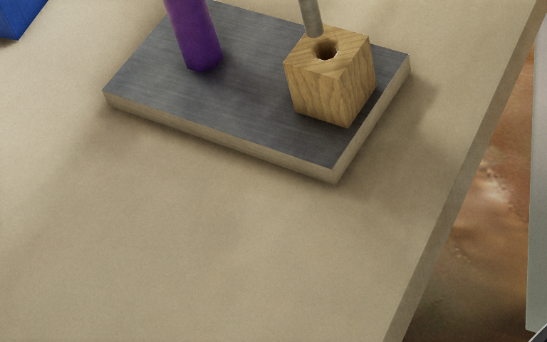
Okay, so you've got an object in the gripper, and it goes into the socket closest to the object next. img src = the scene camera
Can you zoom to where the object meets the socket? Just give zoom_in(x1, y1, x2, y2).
zoom_in(260, 0, 360, 100)
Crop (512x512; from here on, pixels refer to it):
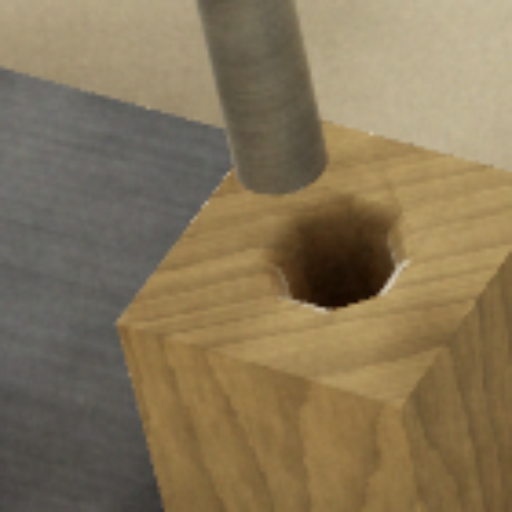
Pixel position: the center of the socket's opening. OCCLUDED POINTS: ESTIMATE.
(336, 252)
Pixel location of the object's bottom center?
(282, 168)
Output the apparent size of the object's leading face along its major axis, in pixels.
95 px
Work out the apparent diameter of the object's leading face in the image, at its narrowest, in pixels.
62 px
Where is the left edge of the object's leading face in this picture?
(236, 178)
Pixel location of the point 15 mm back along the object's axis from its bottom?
(254, 40)
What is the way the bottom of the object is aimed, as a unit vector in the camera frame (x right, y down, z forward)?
[0.19, 0.64, 0.74]
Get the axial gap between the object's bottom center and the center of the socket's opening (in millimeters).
10.2 mm
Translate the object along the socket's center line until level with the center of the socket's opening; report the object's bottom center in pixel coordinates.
(300, 249)
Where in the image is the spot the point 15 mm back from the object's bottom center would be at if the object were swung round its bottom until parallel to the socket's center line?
(255, 43)
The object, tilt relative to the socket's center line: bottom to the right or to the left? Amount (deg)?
0°
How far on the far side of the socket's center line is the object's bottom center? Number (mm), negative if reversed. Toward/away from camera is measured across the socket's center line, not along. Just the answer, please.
1.5
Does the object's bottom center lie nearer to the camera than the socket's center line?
No
